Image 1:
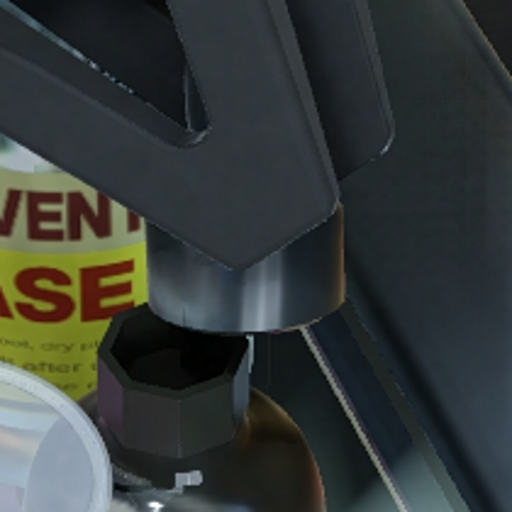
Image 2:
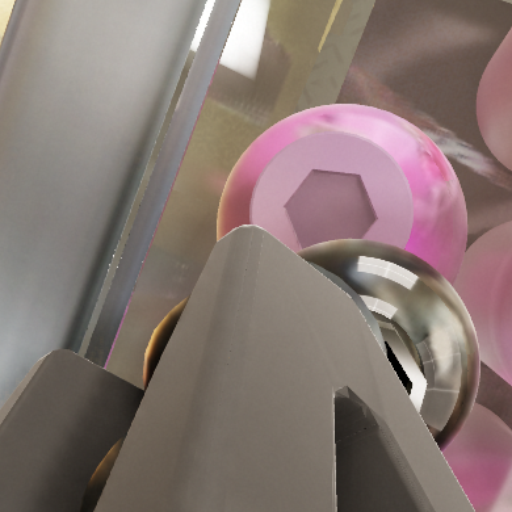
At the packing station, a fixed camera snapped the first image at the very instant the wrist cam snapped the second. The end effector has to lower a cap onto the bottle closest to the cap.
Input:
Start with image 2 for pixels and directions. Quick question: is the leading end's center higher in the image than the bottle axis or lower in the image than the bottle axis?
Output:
higher
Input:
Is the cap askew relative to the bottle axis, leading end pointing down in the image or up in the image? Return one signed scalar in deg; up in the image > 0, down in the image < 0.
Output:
19
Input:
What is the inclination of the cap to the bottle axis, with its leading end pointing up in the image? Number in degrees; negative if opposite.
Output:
19
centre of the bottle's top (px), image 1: [173, 346]
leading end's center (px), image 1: [246, 306]
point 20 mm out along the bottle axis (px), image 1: [172, 213]
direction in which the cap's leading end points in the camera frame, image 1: [0.01, 0.94, 0.34]
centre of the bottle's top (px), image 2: [347, 392]
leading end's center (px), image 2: [285, 350]
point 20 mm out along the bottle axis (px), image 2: [342, 429]
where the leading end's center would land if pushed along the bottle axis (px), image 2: [290, 345]
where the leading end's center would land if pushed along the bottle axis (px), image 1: [246, 345]
